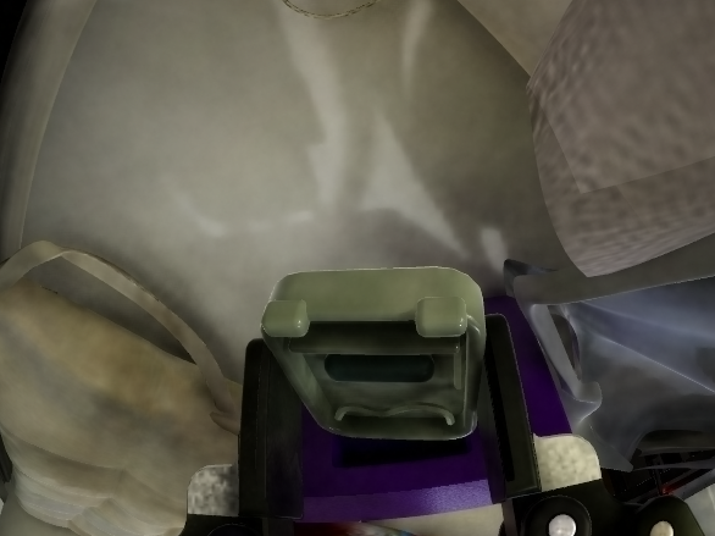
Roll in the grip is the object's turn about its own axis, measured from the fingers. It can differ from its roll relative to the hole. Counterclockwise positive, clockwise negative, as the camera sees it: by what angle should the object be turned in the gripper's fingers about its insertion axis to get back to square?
9°
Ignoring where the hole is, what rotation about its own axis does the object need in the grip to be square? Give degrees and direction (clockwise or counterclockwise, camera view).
9° counterclockwise
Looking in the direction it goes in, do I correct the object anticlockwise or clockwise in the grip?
anticlockwise
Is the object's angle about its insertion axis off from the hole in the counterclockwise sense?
No.
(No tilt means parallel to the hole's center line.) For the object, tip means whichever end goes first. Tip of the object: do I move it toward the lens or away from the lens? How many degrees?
Toward the lens, 4°
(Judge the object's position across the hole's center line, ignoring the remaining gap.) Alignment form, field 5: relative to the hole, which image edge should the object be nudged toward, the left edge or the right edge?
Left edge
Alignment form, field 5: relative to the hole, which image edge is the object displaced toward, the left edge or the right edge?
Right edge
